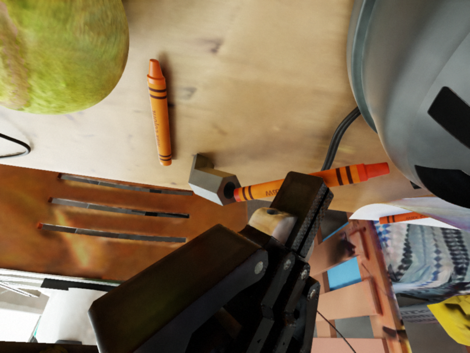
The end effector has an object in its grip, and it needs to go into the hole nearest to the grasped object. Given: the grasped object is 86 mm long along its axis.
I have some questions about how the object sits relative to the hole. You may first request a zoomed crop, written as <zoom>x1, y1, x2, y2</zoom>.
<zoom>190, 150, 290, 250</zoom>
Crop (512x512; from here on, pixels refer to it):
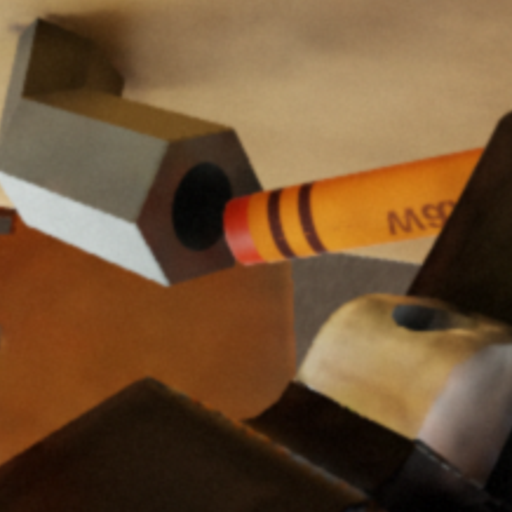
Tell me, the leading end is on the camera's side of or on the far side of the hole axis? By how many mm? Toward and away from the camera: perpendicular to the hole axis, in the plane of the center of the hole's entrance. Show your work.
Leading end at (236, 232), hole at (202, 207)
Gap along the axis ≈ 3.3 mm
Pushed straight in, it lands at (219, 226)
Its miss has a component of 22.2 px away from the camera
Scale that way ≈ 5.54 px/mm
Offset = 22.2 / 5.54 = 4.0 mm
Answer: Far side, 4.0 mm
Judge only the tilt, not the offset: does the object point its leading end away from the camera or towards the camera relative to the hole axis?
Towards
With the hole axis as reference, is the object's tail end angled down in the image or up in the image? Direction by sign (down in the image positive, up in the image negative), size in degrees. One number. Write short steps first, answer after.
Leading end at (236, 232)
20 mm back along its center line: (369, 208)
If it were straight, that would be at (349, 273)
The difference has a component of 68.8 px up in the image
At about 8.43 px/mm, that's 68.8 / 8.43 = 8.2 mm
Its tail end leans asin(8.2 / 20) = 24° that way, so its leading end points down in the image
Answer: -24
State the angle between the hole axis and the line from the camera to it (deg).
43 degrees
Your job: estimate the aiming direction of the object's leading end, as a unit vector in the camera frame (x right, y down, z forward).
[-0.80, 0.19, 0.57]
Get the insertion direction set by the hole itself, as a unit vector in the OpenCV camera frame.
[-0.66, -0.18, 0.73]
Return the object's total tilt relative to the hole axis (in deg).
25 degrees
